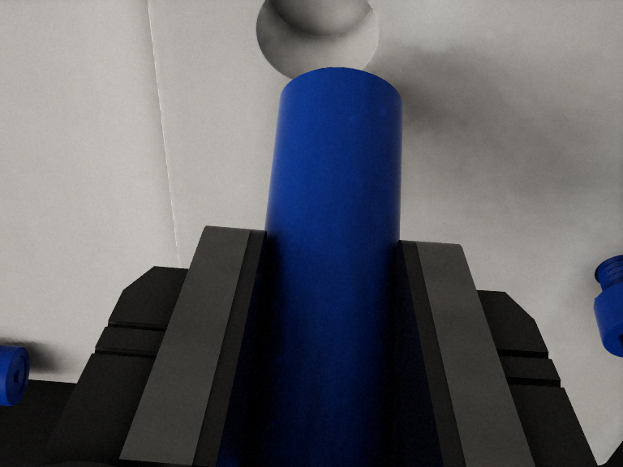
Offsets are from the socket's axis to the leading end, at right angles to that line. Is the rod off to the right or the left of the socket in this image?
The right
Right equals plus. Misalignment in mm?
4 mm
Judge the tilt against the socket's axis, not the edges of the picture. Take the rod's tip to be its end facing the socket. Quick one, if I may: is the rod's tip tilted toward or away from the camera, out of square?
Toward
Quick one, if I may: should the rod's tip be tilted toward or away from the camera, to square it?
Away
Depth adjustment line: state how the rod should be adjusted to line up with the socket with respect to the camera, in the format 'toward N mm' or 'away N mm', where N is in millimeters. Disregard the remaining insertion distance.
toward 3 mm
